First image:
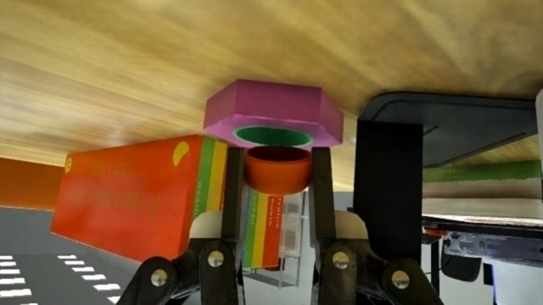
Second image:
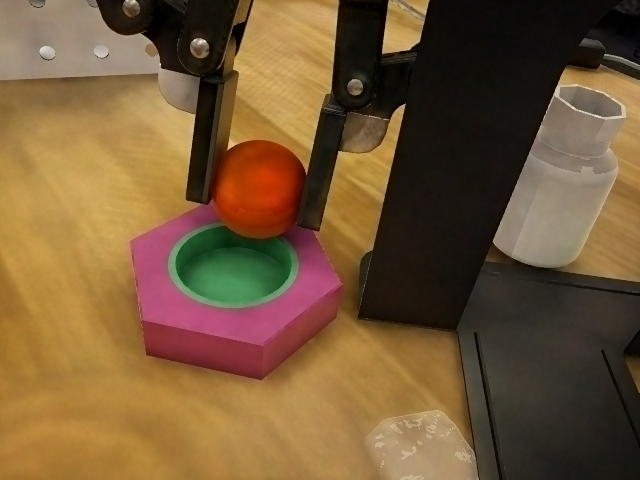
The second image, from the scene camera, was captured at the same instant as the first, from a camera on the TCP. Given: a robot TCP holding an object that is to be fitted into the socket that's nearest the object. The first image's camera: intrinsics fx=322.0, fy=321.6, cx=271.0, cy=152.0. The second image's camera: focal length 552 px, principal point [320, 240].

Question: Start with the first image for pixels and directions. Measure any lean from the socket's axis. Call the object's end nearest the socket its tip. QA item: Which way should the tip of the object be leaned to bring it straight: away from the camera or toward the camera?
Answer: The tip should be leaned 26° away from the camera.
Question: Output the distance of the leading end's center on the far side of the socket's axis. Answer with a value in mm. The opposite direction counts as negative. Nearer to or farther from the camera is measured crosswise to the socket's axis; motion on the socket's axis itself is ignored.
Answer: -19.5
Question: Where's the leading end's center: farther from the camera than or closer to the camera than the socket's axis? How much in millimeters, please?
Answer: 19.5 mm closer
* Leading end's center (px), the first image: [278, 152]
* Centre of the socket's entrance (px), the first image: [272, 137]
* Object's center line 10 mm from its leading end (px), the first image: [277, 175]
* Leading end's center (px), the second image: [259, 197]
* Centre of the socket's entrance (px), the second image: [234, 260]
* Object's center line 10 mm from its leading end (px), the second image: [259, 181]
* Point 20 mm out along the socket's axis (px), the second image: [235, 208]
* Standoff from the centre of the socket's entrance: 11.1 mm
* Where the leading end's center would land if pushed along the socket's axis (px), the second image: [258, 224]
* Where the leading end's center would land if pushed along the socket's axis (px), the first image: [280, 127]
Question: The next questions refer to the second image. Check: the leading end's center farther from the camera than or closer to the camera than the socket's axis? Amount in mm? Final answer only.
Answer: 18.3 mm farther
